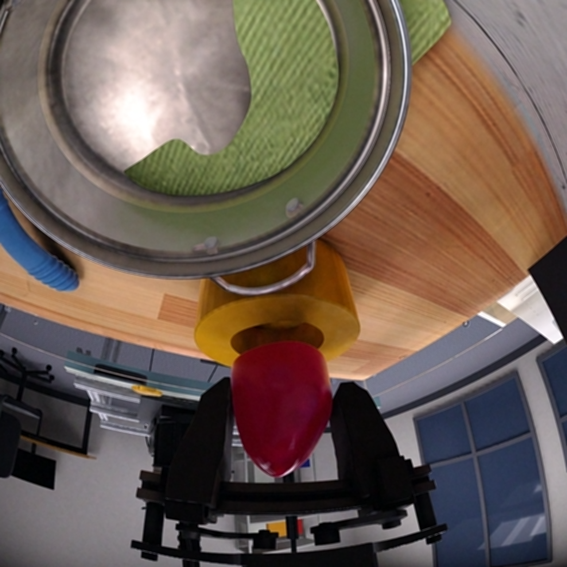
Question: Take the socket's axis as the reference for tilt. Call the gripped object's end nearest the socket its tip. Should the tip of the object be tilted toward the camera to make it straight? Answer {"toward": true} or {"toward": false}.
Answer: {"toward": true}
